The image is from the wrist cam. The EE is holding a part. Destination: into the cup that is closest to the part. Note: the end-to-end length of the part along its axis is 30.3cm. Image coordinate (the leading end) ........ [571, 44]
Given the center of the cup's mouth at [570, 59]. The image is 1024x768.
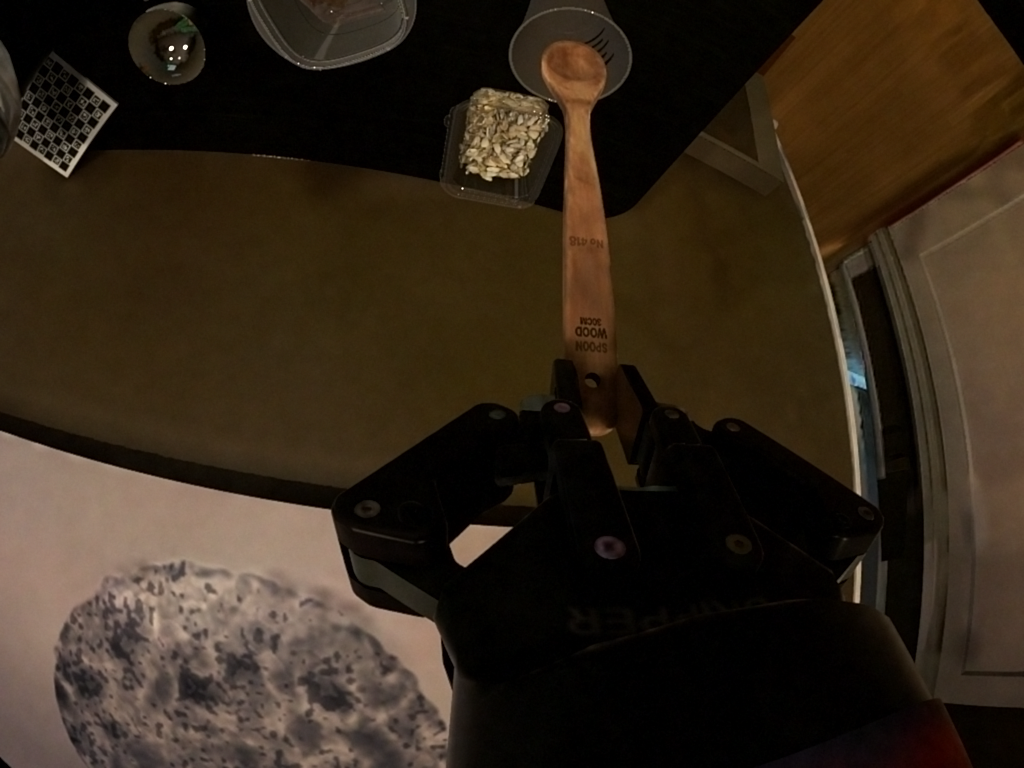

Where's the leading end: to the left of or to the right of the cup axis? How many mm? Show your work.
Leading end at [571, 44], cup at [570, 59]
Gap along the axis ≈ 1.7 mm
Pushed straight in, it lands at [571, 43]
Its miss has a component of 1.7 px to the right
Scale that way ≈ 1.27 px/mm
Offset = 1.7 / 1.27 = 1.3 mm
Answer: 1.3 mm right

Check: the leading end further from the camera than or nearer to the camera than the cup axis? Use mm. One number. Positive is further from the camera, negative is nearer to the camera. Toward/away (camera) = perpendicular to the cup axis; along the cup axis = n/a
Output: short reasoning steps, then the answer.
Leading end at [571, 44], cup at [570, 59]
Gap along the axis ≈ 1.7 mm
Pushed straight in, it lands at [571, 43]
Its miss has a component of 16.3 px nearer to the camera
Scale that way ≈ 1.01 px/mm
Offset = 16.3 / 1.01 = 16.1 mm
Answer: -16.1

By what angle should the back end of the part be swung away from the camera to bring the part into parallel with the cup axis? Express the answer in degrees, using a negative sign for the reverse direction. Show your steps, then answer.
If it were straight, the part would be seen about 28° from end-on
It's seen about 25° from end-on
Its back end leans 28 - 25 = 3° nearer to the camera, so its leading end points further from the camera
Answer: 3

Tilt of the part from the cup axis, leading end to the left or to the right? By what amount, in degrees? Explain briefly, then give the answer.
Leading end at [571, 44]
50 mm back along its center line: [574, 71]
If it were straight, that would be at [573, 75]
The difference has a component of 1.0 px to the right
At about 1.43 px/mm, that's 1.0 / 1.43 = 0.7 mm
Its back end leans asin(0.7 / 50) = 1° that way, so its leading end points to the left
Answer: 1 degree left

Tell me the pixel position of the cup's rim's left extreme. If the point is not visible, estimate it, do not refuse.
[511, 62]

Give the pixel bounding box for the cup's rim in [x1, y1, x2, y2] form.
[511, 10, 629, 102]

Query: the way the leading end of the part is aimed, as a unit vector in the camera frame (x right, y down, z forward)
[0.06, -0.93, 0.37]

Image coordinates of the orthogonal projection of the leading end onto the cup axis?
[570, 60]
